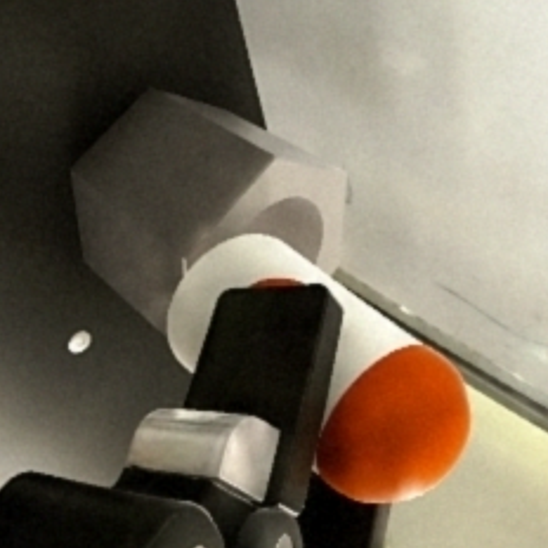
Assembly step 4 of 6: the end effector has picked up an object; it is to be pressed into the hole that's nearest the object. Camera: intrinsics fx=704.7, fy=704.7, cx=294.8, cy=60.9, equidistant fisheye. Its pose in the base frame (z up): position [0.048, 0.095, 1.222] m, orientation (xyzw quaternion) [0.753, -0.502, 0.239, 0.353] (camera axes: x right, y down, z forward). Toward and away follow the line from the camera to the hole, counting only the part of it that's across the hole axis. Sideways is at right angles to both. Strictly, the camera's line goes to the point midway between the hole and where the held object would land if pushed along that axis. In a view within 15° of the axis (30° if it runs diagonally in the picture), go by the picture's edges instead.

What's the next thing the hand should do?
Swing the object's back end 10.8° to the far side, pivoting on its leading end. Move the object 12 mm toward the top of the picture and 14 mm to the far side. Then slide it straight in.
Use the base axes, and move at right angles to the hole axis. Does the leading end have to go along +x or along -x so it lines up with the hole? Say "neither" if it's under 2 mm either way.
+x
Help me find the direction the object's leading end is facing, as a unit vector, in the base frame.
[-0.05, -0.18, -0.98]
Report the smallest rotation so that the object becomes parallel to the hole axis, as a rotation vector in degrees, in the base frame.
[11, -3, 0]
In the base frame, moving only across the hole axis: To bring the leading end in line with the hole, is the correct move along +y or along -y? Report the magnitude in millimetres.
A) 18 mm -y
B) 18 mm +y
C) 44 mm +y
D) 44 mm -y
A
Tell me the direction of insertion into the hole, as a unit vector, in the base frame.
[0.00, 0.00, -1.00]
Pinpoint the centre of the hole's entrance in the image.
(273, 263)
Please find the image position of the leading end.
(235, 305)
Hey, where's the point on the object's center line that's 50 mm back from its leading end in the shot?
(406, 434)
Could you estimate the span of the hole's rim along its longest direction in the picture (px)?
146 px
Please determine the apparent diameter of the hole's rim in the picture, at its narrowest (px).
81 px
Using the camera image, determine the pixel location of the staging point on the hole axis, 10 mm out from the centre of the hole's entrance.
(303, 283)
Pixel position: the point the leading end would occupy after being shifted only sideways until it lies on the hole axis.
(296, 279)
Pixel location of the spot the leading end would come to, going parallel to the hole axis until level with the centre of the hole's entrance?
(211, 287)
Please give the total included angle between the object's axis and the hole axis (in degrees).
10.9°
